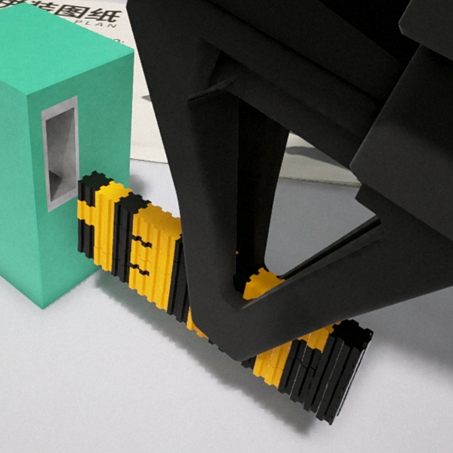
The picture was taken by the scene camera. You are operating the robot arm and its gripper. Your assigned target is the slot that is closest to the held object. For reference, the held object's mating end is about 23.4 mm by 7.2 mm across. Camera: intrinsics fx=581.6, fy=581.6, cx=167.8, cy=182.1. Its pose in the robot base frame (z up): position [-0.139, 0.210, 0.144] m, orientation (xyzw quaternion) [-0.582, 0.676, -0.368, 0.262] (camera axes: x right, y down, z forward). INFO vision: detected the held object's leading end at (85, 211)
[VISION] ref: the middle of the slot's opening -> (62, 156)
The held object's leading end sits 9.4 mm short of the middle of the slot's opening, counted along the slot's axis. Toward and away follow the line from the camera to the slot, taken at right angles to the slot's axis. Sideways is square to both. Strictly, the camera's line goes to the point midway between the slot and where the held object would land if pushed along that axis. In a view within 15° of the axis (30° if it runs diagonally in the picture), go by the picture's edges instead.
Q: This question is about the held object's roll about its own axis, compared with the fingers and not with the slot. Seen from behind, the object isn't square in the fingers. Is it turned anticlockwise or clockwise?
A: anticlockwise
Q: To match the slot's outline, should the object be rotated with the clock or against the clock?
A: against
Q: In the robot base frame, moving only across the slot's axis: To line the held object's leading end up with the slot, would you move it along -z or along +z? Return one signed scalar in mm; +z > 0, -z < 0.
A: 12.6
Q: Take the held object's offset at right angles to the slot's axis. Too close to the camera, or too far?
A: Too far.
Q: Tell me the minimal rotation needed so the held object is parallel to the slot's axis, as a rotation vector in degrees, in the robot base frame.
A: [1, -1, 0]
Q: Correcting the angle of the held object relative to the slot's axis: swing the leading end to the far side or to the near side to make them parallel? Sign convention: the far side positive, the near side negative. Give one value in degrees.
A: -0.9
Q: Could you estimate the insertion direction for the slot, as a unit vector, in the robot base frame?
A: [0.77, 0.63, 0.00]
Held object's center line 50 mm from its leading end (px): (240, 310)
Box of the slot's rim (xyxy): [45, 106, 76, 202]
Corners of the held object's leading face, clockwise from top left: (75, 179), (95, 169), (94, 238), (75, 250)
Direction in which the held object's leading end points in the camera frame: [-0.76, -0.42, 0.50]
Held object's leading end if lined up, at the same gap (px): (87, 171)
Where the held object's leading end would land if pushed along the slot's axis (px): (61, 195)
